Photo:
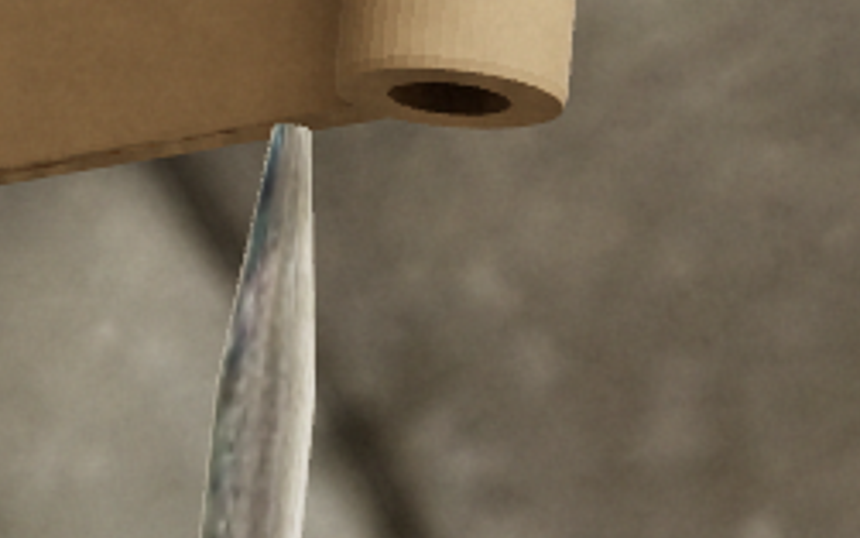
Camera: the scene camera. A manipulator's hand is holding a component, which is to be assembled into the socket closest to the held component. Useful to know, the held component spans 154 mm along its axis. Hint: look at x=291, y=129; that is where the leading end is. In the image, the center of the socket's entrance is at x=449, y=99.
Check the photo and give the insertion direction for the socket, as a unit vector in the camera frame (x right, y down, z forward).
[0.11, -0.95, 0.29]
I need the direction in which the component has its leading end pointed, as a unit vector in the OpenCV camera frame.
[0.12, -0.95, 0.30]
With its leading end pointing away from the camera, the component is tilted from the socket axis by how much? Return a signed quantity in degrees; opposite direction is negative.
0.5
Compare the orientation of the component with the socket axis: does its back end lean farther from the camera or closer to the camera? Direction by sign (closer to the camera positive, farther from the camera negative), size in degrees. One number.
0.5
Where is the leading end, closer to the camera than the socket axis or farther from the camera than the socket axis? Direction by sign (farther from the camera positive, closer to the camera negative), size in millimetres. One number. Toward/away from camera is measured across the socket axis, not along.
6.1
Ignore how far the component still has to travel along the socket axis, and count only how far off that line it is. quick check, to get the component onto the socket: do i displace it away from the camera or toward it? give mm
toward the camera, 6.1 mm
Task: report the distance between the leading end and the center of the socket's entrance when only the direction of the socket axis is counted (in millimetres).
0.9 mm
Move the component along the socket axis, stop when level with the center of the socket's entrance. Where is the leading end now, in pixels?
x=293, y=113
